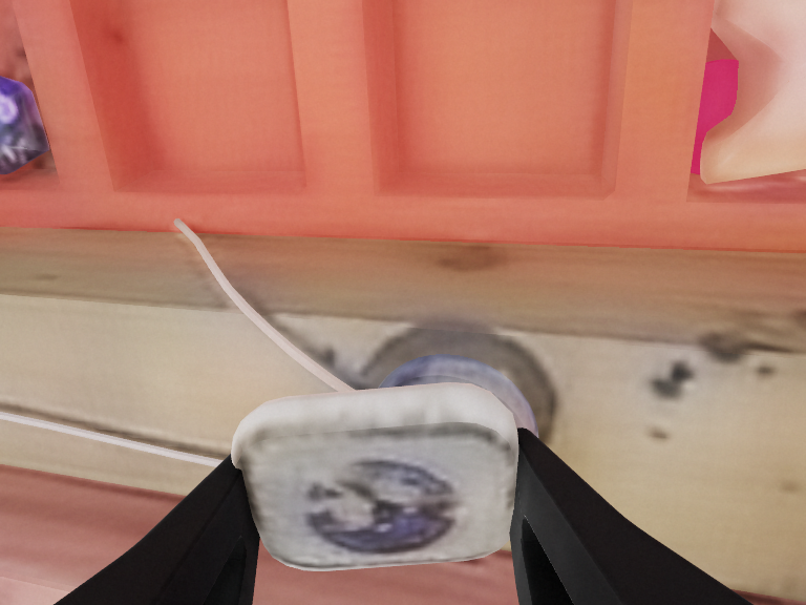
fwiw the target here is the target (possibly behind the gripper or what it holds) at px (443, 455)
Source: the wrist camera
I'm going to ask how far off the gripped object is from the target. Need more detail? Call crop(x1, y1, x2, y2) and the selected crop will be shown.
crop(250, 105, 750, 605)
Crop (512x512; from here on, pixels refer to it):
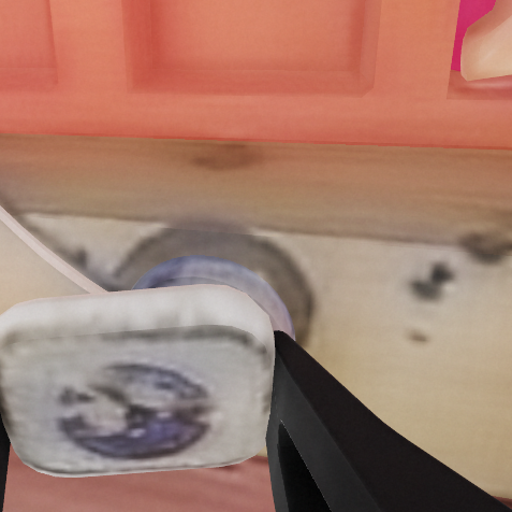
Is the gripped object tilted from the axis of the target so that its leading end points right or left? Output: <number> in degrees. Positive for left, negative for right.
17
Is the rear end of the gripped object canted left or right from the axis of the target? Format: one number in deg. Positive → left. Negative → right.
-17
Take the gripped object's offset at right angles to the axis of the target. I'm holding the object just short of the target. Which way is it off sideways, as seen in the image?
Left.
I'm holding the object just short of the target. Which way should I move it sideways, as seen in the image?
Right.
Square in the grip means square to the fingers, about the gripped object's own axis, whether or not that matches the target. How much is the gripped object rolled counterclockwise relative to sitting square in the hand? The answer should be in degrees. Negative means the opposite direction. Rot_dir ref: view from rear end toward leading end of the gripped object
6
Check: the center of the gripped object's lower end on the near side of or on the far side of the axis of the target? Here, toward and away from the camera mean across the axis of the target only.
Near side
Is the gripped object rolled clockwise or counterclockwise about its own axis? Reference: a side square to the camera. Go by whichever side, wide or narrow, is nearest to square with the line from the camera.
Counterclockwise
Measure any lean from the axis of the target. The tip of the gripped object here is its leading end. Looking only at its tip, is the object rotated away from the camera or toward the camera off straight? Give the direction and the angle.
Toward the camera, 9°
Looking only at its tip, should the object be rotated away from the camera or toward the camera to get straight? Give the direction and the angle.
Away from the camera, 9°
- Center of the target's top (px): (198, 359)
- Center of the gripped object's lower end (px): (135, 360)
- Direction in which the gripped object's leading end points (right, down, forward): [-0.02, -0.60, 0.80]
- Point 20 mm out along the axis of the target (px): (177, 432)
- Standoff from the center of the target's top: 13 mm
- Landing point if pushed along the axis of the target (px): (152, 319)
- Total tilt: 19°
